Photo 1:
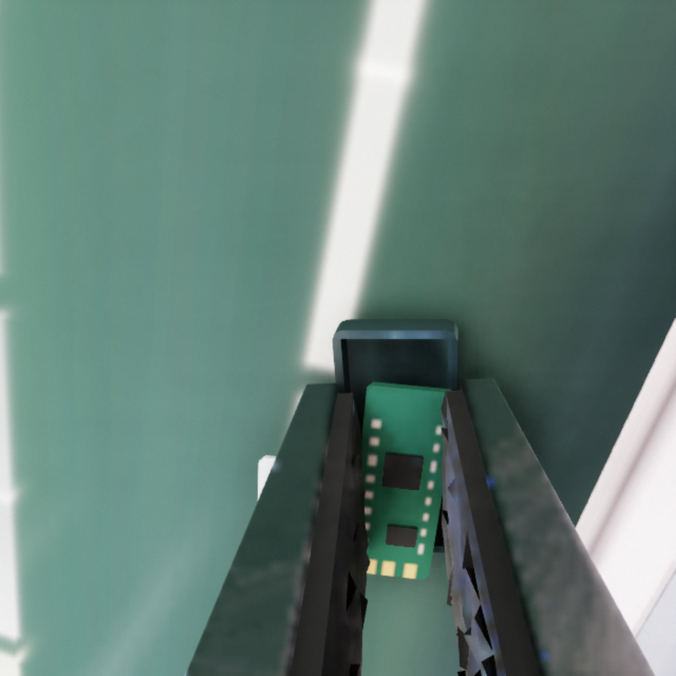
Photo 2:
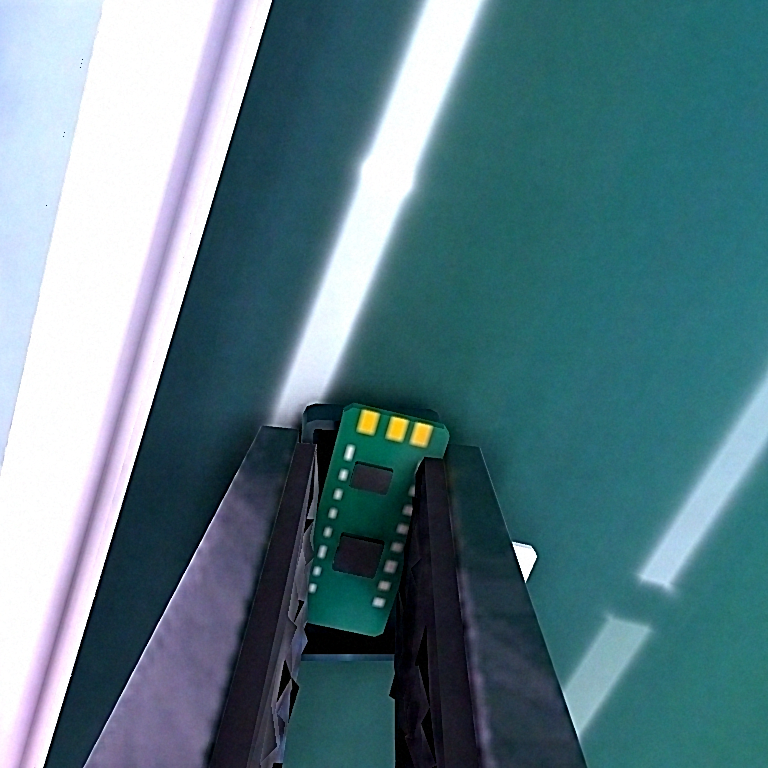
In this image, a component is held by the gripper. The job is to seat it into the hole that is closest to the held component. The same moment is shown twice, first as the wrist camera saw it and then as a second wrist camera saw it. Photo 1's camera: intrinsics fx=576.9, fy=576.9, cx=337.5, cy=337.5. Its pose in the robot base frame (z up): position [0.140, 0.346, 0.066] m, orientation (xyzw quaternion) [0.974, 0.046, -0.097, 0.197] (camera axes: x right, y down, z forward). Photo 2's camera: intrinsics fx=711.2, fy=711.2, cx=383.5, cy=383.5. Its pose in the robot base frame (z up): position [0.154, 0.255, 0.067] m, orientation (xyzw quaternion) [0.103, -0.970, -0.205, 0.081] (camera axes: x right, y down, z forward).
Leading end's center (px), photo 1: (399, 483)
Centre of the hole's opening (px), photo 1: (398, 448)
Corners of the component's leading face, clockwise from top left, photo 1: (367, 380), (457, 389), (427, 574), (349, 565)
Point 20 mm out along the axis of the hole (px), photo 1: (375, 559)
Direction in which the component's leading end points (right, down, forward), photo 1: [0.08, -0.35, 0.93]
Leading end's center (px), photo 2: (365, 524)
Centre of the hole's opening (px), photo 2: (361, 550)
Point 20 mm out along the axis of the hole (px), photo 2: (381, 692)
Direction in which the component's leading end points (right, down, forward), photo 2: [0.02, -0.42, 0.91]
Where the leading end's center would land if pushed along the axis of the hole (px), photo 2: (364, 517)
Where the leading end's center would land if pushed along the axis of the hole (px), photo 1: (400, 477)
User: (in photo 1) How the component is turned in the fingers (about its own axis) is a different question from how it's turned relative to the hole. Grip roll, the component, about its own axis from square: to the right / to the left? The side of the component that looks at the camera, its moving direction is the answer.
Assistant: Right
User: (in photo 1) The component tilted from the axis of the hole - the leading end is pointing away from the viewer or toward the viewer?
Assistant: Away
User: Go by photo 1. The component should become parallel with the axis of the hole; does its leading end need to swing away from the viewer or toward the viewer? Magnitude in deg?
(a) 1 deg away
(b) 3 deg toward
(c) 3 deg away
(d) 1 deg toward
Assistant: b
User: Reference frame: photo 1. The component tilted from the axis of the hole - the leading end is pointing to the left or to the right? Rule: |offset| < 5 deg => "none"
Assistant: Left
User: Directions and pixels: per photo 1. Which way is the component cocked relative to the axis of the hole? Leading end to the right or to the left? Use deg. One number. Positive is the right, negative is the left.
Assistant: -7
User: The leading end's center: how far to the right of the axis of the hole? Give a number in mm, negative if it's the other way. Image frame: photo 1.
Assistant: 1.0
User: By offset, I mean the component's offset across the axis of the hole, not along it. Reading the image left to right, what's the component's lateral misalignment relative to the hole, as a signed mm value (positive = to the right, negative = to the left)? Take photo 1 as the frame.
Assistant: +1.0 mm
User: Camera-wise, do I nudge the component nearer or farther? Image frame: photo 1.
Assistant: nearer
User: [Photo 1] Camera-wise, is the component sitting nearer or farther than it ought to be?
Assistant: farther
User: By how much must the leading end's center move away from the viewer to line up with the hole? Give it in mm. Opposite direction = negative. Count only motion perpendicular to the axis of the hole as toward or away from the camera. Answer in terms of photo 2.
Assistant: 4.5
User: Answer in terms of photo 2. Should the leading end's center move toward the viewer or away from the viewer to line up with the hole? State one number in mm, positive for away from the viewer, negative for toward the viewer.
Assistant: 4.5
